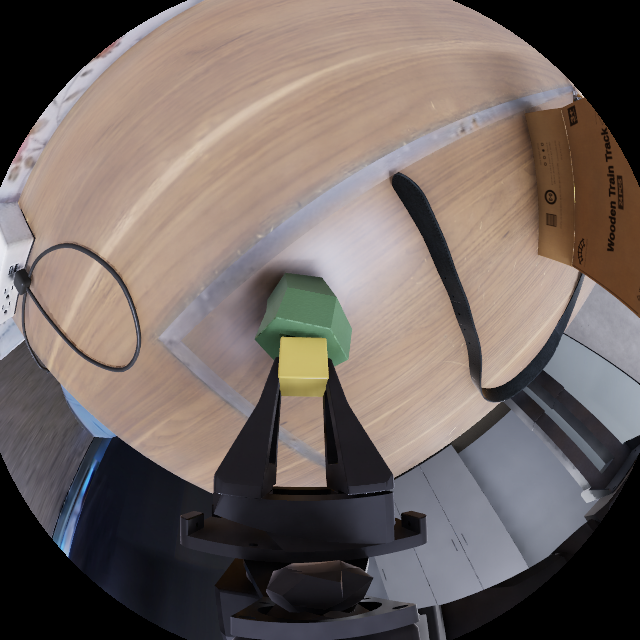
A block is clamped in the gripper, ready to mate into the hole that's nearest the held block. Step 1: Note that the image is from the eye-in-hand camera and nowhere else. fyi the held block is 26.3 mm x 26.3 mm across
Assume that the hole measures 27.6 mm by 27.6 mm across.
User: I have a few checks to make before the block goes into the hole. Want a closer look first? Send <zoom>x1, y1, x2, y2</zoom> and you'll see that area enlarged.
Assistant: <zoom>260, 290, 380, 410</zoom>
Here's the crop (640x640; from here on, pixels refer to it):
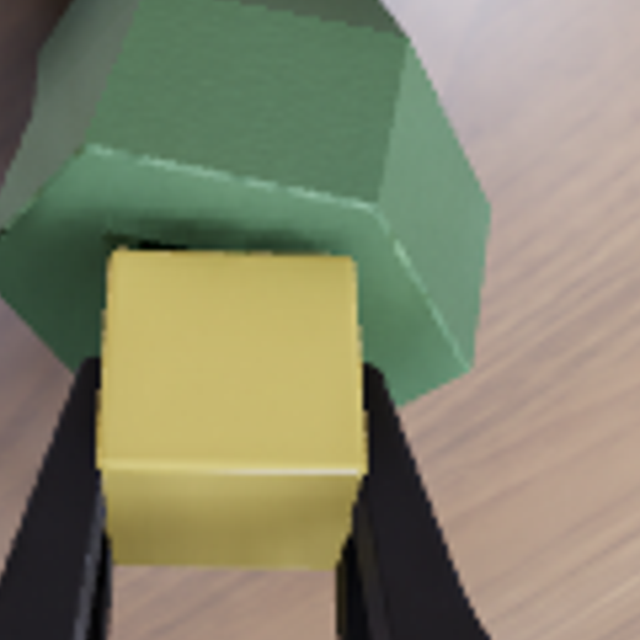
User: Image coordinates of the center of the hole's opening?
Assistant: (215, 321)
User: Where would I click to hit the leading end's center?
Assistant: (229, 316)
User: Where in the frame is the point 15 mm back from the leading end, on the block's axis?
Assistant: (228, 430)
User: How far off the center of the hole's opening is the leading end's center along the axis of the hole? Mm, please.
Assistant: 3.8 mm
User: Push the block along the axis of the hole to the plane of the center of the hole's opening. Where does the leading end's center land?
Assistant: (235, 289)
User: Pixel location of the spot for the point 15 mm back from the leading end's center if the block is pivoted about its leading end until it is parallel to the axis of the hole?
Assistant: (199, 427)
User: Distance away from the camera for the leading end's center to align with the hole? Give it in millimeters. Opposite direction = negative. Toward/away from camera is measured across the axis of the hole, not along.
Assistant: 7.9
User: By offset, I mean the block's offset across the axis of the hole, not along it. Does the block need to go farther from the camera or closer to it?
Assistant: Farther from the camera, by 7.9 mm.
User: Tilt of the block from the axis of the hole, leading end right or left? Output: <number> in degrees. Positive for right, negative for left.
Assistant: -12
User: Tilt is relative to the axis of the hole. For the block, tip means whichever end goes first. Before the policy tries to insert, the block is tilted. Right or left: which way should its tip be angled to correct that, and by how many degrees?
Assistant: Right, 12 degrees
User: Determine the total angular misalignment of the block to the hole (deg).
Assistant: 12
